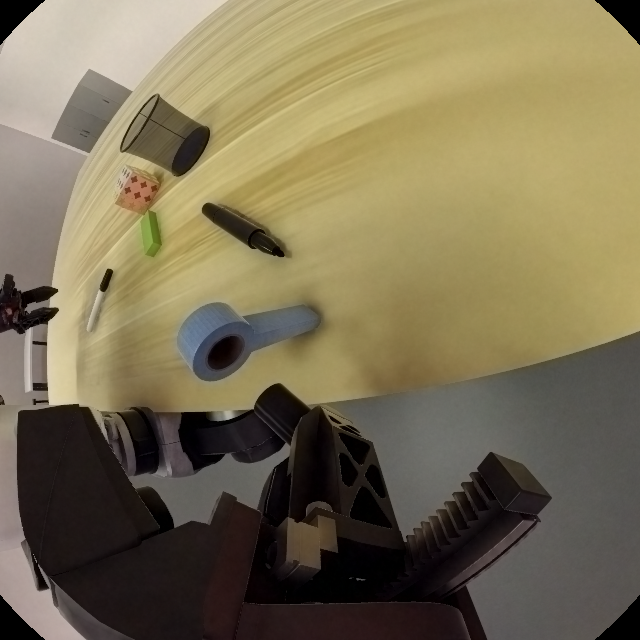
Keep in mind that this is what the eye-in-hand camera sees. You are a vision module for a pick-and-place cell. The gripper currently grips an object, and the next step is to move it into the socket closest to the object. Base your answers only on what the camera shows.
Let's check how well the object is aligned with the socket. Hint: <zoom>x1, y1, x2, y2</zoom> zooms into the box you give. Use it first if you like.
<zoom>190, 310, 330, 450</zoom>
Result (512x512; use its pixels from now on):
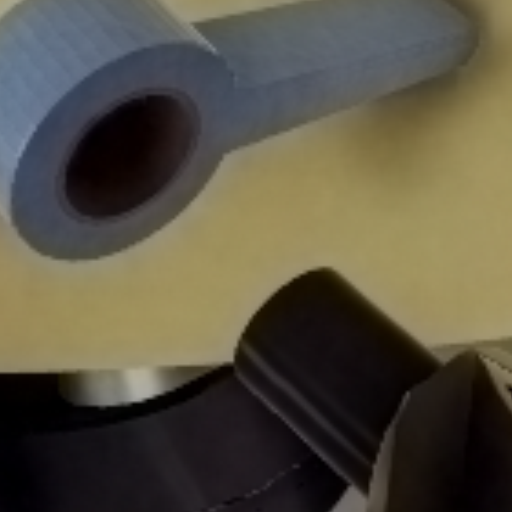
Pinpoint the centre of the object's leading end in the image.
[287, 323]
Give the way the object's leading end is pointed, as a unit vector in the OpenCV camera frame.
[-0.74, -0.50, 0.45]
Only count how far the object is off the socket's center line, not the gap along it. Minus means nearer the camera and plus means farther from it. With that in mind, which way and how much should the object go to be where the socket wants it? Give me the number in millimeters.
-2 mm
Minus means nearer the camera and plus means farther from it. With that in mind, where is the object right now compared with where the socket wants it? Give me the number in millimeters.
+2 mm
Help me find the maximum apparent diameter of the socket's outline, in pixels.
151 px
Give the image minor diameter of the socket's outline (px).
92 px
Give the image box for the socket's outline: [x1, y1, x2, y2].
[64, 94, 192, 217]
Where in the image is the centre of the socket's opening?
[130, 158]
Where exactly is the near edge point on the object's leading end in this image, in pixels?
[264, 298]
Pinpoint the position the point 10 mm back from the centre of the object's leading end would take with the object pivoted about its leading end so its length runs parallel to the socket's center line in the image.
[339, 377]
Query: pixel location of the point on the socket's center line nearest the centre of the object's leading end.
[279, 322]
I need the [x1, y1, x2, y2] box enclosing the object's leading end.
[230, 264, 340, 378]
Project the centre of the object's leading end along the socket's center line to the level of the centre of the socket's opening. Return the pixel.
[138, 160]
